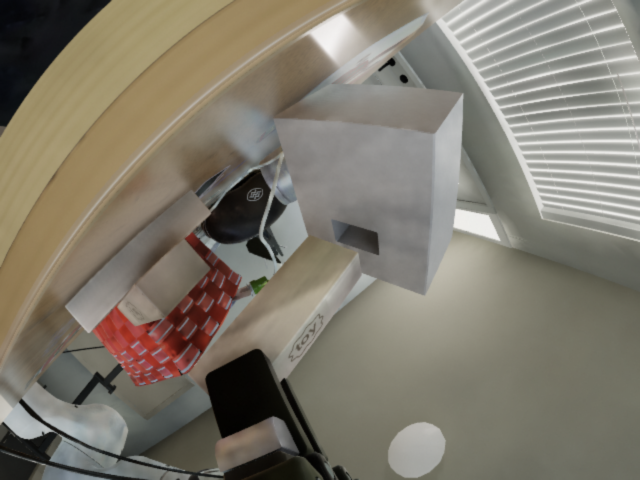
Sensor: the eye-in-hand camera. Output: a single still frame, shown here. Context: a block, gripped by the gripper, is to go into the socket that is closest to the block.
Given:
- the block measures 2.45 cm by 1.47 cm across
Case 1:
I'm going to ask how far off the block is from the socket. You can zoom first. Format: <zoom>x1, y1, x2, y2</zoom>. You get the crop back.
<zoom>170, 130, 440, 400</zoom>
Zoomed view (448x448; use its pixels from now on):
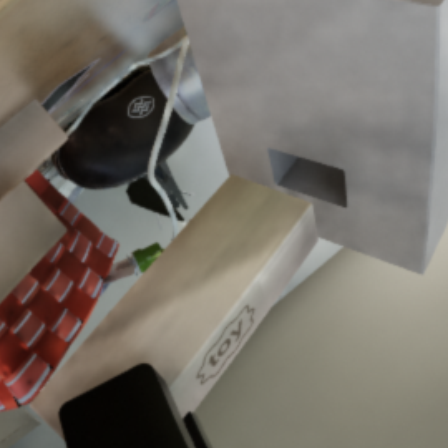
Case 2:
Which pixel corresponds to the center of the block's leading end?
(275, 206)
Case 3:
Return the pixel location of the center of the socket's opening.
(307, 177)
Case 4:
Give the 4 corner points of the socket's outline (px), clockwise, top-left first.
(266, 147), (344, 170), (347, 208), (275, 184)
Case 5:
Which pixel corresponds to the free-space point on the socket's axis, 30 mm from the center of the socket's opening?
(250, 252)
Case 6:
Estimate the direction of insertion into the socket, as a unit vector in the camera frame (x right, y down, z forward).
[0.55, -0.65, 0.52]
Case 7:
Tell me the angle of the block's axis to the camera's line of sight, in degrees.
60
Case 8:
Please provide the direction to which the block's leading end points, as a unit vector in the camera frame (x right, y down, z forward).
[0.56, -0.66, 0.50]
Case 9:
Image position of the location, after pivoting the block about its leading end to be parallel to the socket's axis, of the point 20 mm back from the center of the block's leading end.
(230, 263)
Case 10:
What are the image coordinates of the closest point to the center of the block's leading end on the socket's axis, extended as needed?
(271, 225)
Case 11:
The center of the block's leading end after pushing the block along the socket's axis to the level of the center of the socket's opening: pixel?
(313, 157)
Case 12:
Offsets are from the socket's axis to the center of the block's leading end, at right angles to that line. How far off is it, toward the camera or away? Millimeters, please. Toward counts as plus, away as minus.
+9.1 mm
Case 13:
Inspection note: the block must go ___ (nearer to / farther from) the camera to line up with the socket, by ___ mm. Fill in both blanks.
Farther from, 9.1 mm
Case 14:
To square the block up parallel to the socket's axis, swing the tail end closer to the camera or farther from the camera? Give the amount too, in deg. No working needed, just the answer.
2 degrees closer
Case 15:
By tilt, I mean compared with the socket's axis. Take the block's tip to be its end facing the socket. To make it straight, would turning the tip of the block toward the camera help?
No
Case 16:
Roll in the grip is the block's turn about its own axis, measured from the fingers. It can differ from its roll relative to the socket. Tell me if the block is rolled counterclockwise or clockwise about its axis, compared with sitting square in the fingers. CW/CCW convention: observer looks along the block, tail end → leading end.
Clockwise
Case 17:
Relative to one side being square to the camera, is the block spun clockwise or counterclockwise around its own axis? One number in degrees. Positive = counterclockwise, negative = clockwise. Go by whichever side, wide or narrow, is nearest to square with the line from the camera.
32
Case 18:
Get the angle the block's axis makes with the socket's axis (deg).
2
